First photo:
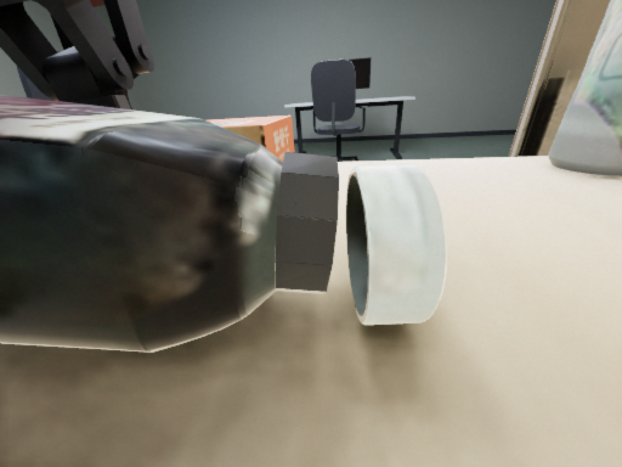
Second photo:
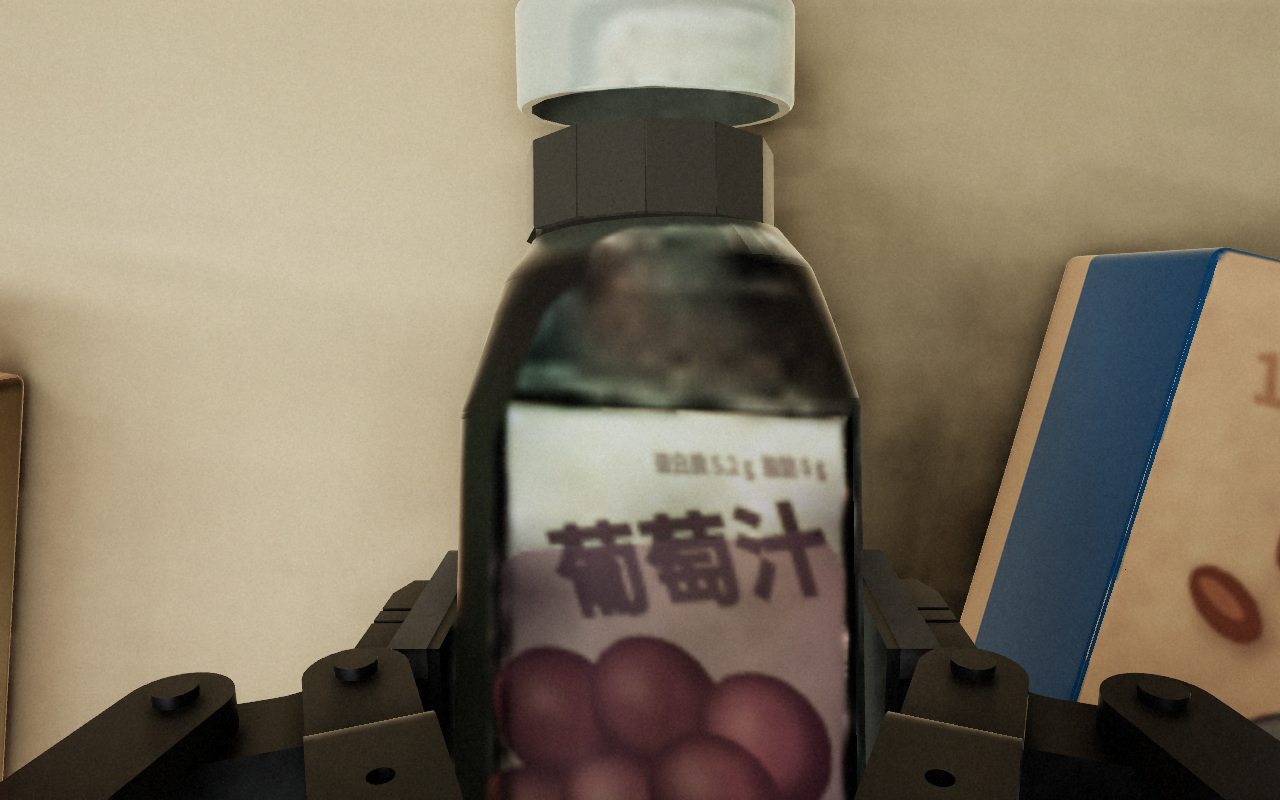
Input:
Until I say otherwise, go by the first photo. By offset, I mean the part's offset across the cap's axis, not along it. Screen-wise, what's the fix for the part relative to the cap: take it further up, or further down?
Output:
Take it further down on the screen.
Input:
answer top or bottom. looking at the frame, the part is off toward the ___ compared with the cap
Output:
top
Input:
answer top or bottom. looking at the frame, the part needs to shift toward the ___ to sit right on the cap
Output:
bottom
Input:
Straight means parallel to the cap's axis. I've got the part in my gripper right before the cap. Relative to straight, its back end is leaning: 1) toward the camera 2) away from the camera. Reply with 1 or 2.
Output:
1
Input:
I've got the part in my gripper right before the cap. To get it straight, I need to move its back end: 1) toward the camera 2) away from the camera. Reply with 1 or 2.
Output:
2
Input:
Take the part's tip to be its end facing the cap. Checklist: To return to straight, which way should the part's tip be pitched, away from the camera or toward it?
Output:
The tip should be pitched 5° toward the camera.
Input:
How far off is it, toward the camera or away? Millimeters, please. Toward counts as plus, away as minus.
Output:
+2.2 mm
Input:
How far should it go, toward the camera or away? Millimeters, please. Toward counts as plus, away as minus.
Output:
-2.2 mm
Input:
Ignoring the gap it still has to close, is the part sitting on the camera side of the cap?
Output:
Yes
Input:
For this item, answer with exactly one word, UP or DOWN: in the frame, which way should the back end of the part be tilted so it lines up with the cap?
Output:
DOWN
